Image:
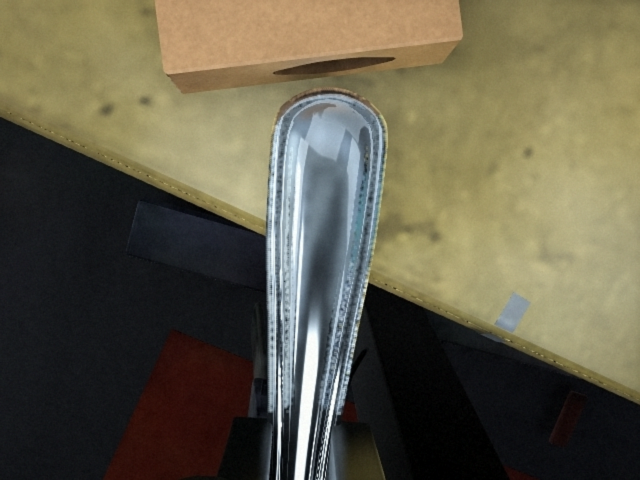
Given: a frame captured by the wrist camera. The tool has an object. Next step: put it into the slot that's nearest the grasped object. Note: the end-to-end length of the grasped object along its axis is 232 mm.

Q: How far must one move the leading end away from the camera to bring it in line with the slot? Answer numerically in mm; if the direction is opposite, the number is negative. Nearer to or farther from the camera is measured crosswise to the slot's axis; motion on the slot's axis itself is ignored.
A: -2.6

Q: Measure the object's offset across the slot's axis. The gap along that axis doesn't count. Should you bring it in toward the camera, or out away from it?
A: In toward the camera

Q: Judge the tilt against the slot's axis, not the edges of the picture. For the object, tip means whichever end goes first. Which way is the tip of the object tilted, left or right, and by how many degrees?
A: Right, 13 degrees

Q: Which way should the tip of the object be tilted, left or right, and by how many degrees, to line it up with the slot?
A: Left, 13 degrees

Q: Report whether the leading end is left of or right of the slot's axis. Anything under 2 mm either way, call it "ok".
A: ok

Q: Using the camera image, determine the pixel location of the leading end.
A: [334, 87]

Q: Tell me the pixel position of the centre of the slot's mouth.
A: [334, 66]

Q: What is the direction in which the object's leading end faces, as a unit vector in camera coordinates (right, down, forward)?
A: [0.09, -1.00, 0.00]

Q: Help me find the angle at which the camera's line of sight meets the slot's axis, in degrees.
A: 77 deg

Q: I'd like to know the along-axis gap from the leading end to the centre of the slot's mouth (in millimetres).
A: 3.2 mm

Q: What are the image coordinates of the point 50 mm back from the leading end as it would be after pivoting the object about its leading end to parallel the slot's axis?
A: [369, 364]

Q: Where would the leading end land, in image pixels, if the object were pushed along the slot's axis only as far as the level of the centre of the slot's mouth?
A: [332, 69]
